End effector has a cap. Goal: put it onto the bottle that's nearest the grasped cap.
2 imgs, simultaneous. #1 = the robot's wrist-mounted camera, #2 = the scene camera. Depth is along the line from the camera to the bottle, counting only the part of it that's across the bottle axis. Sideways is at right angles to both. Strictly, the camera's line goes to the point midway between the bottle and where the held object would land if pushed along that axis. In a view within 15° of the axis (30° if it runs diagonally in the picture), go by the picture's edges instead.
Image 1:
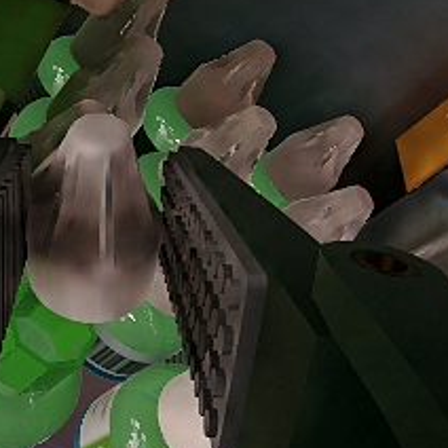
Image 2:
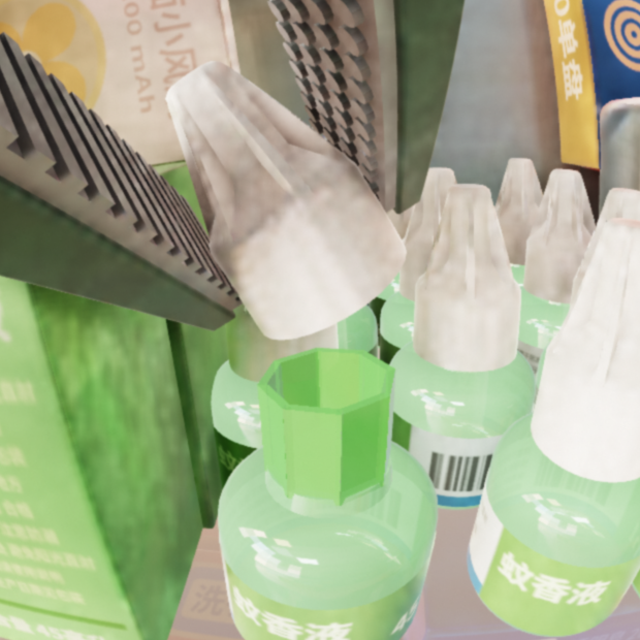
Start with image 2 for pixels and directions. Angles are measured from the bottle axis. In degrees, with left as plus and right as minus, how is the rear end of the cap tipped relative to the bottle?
+26°
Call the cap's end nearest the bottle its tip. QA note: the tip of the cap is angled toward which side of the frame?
Right
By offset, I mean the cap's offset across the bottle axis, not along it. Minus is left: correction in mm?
-1 mm
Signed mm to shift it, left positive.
1 mm
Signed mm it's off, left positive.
-1 mm
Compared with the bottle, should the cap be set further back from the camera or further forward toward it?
Further forward
